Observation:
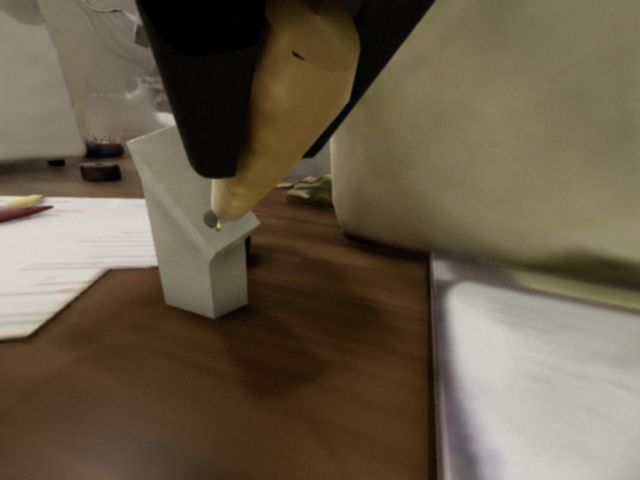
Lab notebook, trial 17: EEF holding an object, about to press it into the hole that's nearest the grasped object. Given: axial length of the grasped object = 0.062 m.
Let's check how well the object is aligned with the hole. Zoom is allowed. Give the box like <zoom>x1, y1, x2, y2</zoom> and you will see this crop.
<zoom>140, 180, 240, 280</zoom>
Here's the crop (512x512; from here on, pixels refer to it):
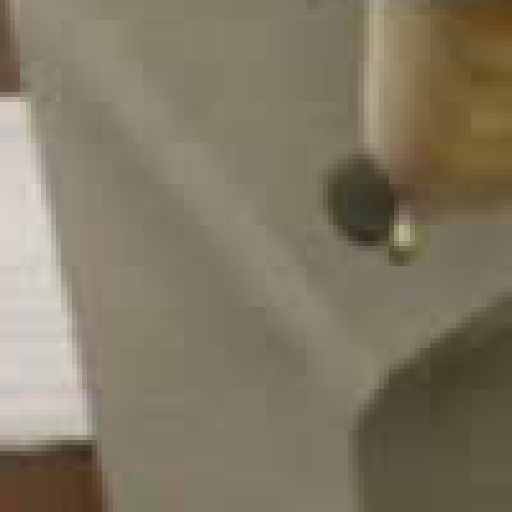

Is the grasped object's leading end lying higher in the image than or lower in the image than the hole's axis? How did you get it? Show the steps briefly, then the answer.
Leading end at [399, 256], hole at [374, 199]
Gap along the axis ≈ 8.8 mm
Pushed straight in, it lands at [383, 290]
Its miss has a component of 89.2 px down in the image
Scale that way ≈ 16.31 px/mm
Offset = 89.2 / 16.31 = 5.5 mm
Final answer: lower

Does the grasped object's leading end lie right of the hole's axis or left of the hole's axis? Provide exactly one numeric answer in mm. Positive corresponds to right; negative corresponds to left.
+1.0

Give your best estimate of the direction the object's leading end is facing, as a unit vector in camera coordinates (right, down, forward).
[-0.45, 0.18, 0.88]

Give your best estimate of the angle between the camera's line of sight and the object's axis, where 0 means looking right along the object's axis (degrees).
13°

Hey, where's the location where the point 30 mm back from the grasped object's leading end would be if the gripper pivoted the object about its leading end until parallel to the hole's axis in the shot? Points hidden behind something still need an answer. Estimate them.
[491, 51]
